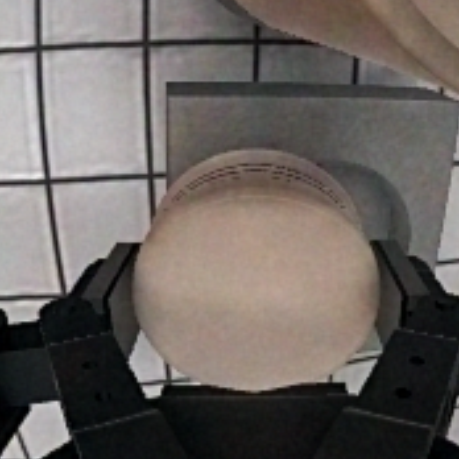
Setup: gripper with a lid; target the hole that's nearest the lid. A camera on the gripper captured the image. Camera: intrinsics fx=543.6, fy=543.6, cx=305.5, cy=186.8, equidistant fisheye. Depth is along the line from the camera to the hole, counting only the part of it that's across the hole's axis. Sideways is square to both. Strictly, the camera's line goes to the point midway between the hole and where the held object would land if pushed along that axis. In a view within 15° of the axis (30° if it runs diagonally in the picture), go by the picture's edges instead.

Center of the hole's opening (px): (325, 251)
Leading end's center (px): (256, 251)
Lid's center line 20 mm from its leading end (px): (256, 285)
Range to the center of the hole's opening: 19.2 cm
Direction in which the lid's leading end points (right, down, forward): [-0.08, -0.36, 0.93]
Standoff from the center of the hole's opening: 1.80 cm
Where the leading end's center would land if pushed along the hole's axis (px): (246, 226)
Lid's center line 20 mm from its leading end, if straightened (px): (270, 284)

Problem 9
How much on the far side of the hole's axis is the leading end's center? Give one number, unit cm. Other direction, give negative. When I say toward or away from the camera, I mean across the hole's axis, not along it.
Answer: -2.36

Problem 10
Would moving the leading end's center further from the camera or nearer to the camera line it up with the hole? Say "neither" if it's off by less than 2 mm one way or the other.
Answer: Further

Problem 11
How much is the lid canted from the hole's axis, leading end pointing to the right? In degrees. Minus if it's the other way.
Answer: 10

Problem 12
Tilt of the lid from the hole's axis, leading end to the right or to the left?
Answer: Right

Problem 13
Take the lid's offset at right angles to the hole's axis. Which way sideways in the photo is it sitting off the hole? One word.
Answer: left

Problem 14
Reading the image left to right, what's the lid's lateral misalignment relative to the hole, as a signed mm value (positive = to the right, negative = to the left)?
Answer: -19.6 mm
